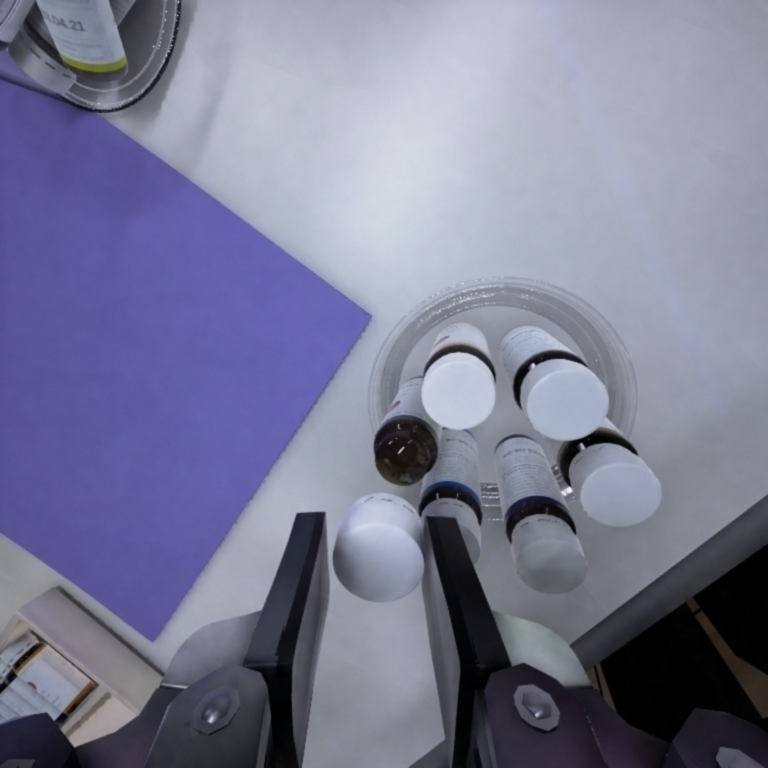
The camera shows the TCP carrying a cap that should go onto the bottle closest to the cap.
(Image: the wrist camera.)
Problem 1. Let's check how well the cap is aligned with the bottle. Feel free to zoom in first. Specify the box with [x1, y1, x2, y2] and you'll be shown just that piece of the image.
[310, 410, 520, 620]
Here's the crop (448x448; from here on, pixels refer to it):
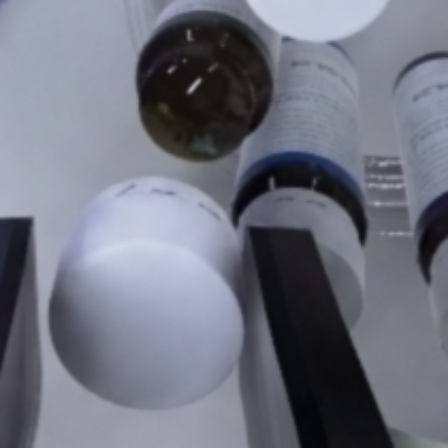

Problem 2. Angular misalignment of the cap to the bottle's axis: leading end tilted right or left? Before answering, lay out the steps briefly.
Leading end at (154, 251)
10 mm back along its center line: (148, 308)
If it were straight, that would be at (136, 310)
The difference has a component of 10.7 px right
At about 9.11 px/mm, that's 10.7 / 9.11 = 1.2 mm
Its back end leans asin(1.2 / 10) = 7° that way, so its leading end points left
=> left

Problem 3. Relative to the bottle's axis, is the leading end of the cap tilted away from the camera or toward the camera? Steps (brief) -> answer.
If it were straight, the cap would be seen about 40° from end-on
It's seen about 36° from end-on
Its back end leans 40 - 36 = 4° toward the camera, so its leading end points away from the camera
=> away

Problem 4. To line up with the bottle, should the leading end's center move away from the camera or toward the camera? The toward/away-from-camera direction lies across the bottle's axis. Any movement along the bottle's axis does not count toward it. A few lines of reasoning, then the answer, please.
Leading end at (154, 251), bottle at (194, 112)
Gap along the axis ≈ 31.4 mm
Pushed straight on, it lands at (195, 122)
Its miss has a component of 9.7 px away from the camera
Scale that way ≈ 5.47 px/mm
Offset = 9.7 / 5.47 = 1.8 mm
=> toward

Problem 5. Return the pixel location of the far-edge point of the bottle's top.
(179, 159)

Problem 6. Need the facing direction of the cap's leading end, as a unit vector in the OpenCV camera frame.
[0.07, -0.25, 0.97]

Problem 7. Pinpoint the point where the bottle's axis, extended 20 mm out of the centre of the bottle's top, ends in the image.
(170, 184)

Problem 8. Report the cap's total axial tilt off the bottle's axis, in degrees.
8°
